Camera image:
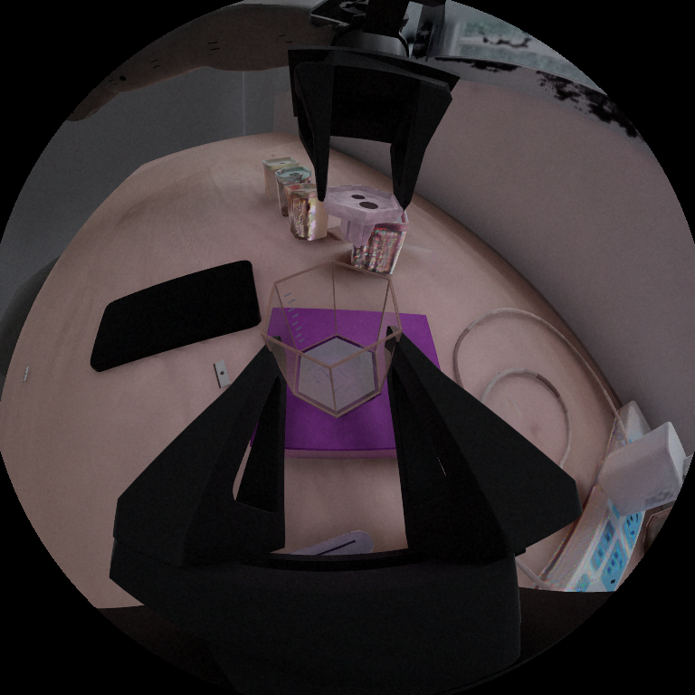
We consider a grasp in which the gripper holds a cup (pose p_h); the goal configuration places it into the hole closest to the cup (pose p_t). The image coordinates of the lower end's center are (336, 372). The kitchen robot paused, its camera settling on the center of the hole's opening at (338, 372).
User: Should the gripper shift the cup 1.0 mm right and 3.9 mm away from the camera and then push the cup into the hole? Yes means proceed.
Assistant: No. Swing the cup's rear end 6° right, pivoting on its lower end. Then make that move, and slide it straight in.
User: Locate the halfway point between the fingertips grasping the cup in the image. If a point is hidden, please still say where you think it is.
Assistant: (333, 342)
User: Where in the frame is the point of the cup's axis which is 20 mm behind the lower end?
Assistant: (334, 346)
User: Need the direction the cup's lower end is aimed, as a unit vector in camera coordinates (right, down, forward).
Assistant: [0.00, 0.58, 0.81]
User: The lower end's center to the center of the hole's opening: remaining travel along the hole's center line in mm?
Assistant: 6.4 mm
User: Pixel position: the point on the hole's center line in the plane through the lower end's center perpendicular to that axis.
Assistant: (339, 365)
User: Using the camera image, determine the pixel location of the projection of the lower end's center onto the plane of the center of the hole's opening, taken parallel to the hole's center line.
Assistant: (335, 379)
